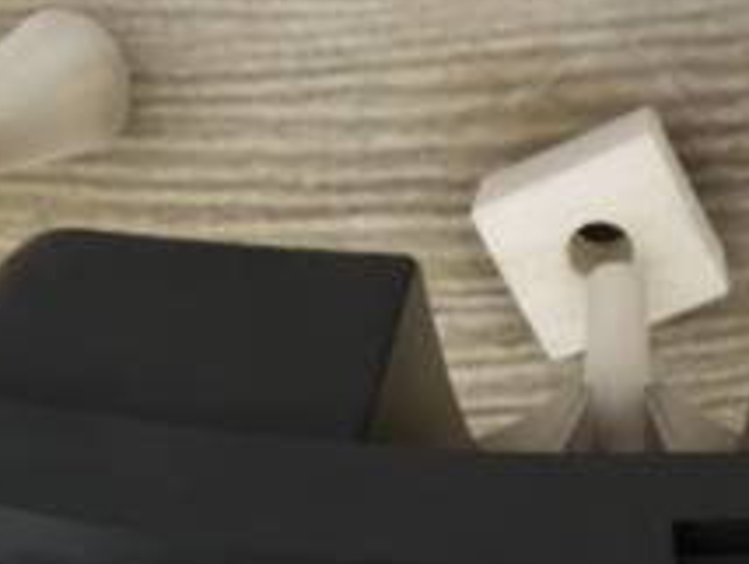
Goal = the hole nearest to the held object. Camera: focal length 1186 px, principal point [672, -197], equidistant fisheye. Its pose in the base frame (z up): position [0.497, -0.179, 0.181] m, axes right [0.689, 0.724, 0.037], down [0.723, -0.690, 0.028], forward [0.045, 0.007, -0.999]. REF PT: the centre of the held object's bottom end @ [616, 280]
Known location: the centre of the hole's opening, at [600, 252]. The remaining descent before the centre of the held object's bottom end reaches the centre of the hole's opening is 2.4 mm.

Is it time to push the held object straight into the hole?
Not yet. Tilt the held object's back end 21° to the near side, pivoting on its leading end. Move the held object 2.6 mm left and 3.4 mm to the near side. Then slide it straight in.
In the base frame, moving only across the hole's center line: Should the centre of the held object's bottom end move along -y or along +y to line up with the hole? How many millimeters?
+y, 0.7 mm
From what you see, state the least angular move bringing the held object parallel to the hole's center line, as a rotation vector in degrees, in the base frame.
[-15, -15, 0]
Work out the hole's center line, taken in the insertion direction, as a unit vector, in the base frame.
[0.00, 0.00, -1.00]
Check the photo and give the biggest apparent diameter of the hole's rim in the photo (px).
66 px
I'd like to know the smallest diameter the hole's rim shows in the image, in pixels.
58 px
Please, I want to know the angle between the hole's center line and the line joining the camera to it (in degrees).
23°
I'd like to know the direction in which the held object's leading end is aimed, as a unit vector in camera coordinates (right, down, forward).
[-0.03, -0.39, 0.92]
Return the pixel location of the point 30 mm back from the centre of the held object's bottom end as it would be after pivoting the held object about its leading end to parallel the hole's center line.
[615, 377]
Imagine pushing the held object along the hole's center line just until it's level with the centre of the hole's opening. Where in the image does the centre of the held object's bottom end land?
[617, 273]
